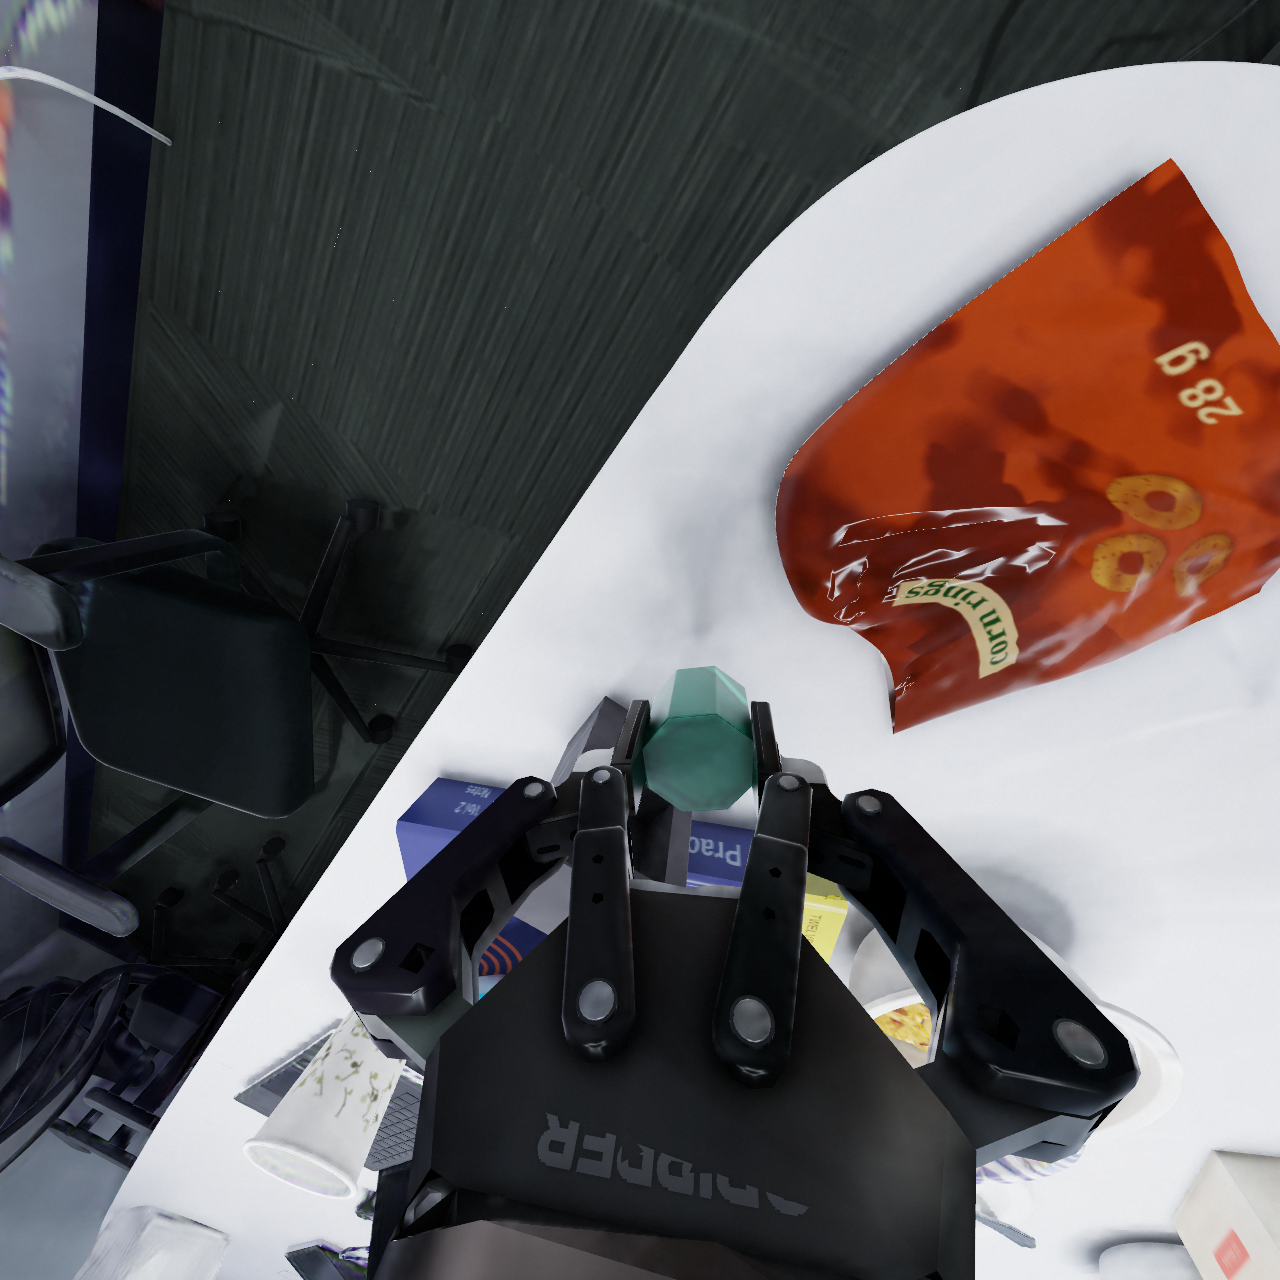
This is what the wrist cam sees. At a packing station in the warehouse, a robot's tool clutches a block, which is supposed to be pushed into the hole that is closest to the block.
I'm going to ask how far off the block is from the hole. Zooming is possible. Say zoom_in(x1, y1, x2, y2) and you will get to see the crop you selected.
zoom_in(530, 660, 800, 930)
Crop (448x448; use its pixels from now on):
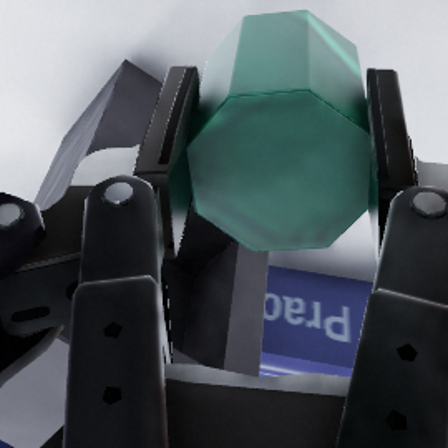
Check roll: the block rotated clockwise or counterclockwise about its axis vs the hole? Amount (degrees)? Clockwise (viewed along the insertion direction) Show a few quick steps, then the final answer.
Across its leading end, its midline runs from (201, 153) to (263, 197)
Matched to the hole, that would run from (201, 155) to (263, 196)
So it's rolled about 3° clockwise
Final answer: 3° clockwise
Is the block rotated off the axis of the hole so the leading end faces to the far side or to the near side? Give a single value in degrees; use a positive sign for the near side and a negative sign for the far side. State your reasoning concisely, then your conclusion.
If it were straight, the block would be seen about 54° from end-on
It's seen about 59° from end-on
Its rear end leans 59 - 54 = 5° to the far side, so its leading end points to the near side
Final answer: +5
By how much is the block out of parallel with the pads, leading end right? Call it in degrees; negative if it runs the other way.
-39
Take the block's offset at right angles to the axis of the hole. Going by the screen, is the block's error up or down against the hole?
The error is up on the screen.
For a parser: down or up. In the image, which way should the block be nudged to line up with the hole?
down
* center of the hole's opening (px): (167, 259)
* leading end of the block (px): (232, 175)
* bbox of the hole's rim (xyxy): [76, 160, 240, 377]
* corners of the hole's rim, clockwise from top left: (121, 160), (240, 235), (222, 377), (76, 290)
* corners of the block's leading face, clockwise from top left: (211, 109), (267, 149), (258, 257), (189, 209)
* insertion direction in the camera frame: [-0.55, 0.70, 0.45]
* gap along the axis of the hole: 32.2 mm
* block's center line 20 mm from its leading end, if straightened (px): (284, 123)
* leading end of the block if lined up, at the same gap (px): (242, 186)
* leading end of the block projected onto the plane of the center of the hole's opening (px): (159, 249)
